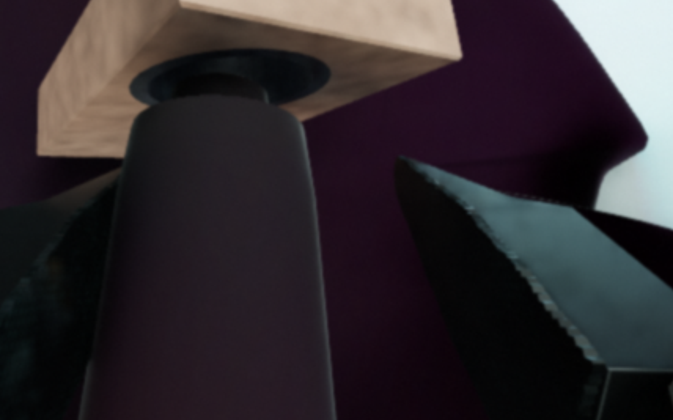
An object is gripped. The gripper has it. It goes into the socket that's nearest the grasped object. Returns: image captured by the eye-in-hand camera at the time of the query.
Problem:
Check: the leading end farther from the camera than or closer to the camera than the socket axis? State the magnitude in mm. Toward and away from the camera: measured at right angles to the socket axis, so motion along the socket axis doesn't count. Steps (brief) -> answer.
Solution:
Leading end at [219, 93], socket at [230, 87]
Gap along the axis ≈ 3.0 mm
Pushed straight in, it lands at [218, 79]
Its miss has a component of 9.1 px closer to the camera
Scale that way ≈ 1.56 px/mm
Offset = 9.1 / 1.56 = 5.8 mm
So: Closer, 5.8 mm
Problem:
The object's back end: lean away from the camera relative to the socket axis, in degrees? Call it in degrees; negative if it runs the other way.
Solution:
-11
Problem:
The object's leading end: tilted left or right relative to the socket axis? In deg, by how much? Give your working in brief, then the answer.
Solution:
Leading end at [219, 93]
50 mm back along its center line: [211, 385]
If it were straight, that would be at [239, 374]
The difference has a component of 26.2 px left
At about 6.24 px/mm, that's 26.2 / 6.24 = 4.2 mm
Its back end leans asin(4.2 / 50) = 5° that way, so its leading end points right
So: Right, 5 degrees
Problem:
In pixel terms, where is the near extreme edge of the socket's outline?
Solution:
[228, 57]
